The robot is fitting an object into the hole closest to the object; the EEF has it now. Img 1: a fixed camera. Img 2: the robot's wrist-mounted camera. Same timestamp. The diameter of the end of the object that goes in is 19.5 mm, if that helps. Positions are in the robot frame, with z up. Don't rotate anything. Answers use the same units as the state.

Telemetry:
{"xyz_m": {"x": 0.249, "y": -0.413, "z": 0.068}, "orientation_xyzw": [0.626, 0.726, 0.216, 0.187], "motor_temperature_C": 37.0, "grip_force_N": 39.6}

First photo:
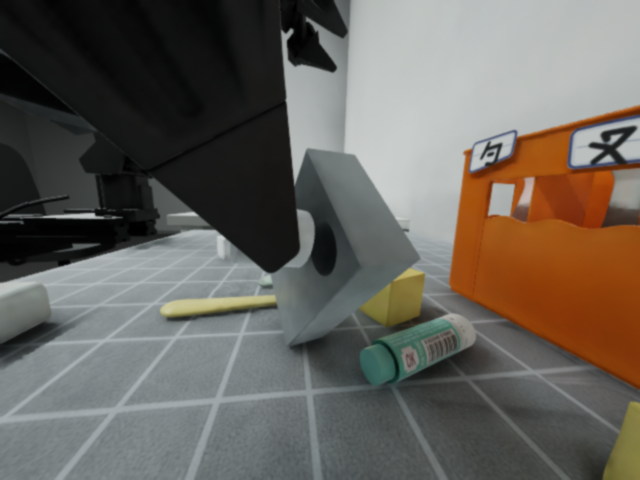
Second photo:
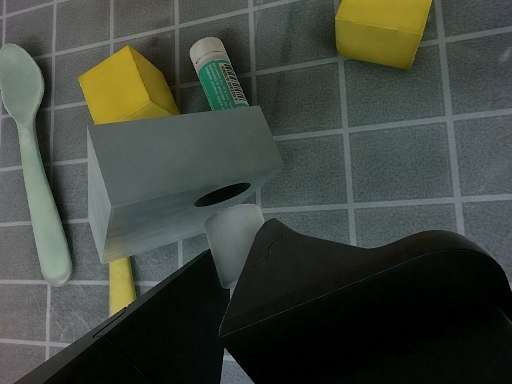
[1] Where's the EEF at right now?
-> {"x": 0.249, "y": -0.413, "z": 0.068}
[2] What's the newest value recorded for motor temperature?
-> 37.0 C
